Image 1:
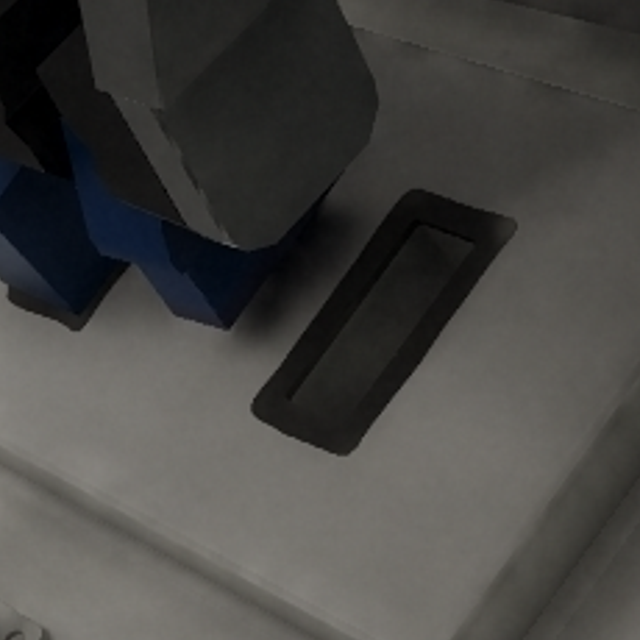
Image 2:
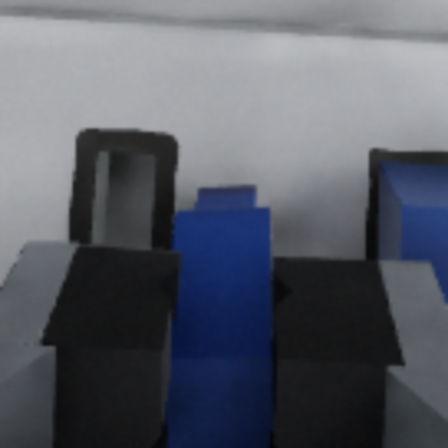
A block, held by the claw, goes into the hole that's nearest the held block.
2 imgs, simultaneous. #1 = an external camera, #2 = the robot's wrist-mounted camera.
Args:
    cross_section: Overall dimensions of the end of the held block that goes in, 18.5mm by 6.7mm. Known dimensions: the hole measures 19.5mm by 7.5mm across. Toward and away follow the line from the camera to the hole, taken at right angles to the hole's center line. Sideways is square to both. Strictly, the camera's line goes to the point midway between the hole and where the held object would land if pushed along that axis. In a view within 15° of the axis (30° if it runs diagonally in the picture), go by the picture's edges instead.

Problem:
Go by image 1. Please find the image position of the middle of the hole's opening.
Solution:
[379, 320]
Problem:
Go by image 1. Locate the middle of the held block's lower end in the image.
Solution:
[259, 241]
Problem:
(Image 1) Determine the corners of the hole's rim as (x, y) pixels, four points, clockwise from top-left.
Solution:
[414, 216], [479, 240], [343, 427], [281, 398]
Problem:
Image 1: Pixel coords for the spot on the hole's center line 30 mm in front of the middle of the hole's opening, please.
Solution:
[203, 109]
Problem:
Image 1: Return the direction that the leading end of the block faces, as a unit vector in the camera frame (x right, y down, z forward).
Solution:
[0.52, 0.57, 0.64]
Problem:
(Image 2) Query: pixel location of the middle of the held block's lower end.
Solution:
[231, 268]
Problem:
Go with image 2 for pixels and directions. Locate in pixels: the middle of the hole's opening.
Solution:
[120, 237]
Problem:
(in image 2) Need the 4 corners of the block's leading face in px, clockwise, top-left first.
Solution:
[198, 186], [256, 184], [265, 351], [206, 353]
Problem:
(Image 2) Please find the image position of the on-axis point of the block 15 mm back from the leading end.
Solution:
[226, 342]
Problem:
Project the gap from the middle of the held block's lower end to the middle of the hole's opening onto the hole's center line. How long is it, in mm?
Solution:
3.6 mm
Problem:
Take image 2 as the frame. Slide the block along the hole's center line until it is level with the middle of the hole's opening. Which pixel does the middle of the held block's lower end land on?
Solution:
[232, 257]
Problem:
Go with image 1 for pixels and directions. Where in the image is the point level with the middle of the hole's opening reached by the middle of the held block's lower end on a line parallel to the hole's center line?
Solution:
[279, 264]
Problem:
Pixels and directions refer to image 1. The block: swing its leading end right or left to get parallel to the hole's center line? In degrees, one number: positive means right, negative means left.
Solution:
+4.9
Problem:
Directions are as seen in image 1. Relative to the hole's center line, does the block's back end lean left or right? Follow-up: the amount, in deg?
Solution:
4.9° right
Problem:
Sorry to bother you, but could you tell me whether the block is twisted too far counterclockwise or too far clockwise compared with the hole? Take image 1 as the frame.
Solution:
Counterclockwise
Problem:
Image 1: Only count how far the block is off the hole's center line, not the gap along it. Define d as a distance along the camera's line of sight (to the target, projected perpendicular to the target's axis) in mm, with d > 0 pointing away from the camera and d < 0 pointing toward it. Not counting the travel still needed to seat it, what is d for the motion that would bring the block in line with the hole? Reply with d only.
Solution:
-13.1
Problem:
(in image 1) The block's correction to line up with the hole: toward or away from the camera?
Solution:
Toward
